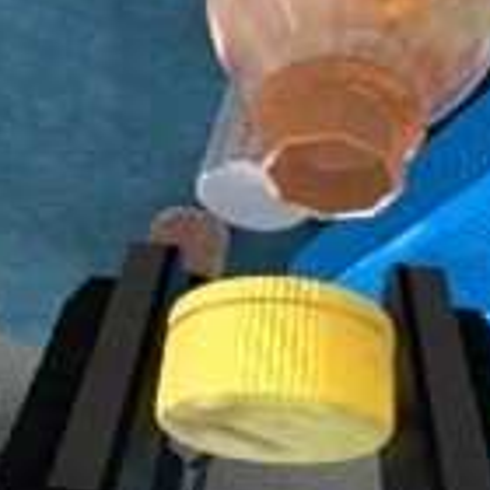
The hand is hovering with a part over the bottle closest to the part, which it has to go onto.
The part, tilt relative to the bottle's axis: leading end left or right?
Left
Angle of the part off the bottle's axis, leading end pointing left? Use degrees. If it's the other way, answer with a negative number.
4.9
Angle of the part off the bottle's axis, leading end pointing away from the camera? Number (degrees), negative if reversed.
0.2
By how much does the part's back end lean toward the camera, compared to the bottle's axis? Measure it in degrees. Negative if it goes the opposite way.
0.2
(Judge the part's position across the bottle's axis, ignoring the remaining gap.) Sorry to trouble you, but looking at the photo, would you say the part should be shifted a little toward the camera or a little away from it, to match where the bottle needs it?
away
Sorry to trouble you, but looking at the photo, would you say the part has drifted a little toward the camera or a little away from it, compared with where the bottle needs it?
toward
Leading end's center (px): (280, 328)
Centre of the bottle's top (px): (330, 180)
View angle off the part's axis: 66.1°
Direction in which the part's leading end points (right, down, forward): [0.07, -0.80, 0.59]
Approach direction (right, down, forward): [0.15, -0.80, 0.59]
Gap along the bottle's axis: 30.8 mm
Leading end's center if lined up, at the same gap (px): (310, 350)
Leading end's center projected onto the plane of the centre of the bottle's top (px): (306, 154)
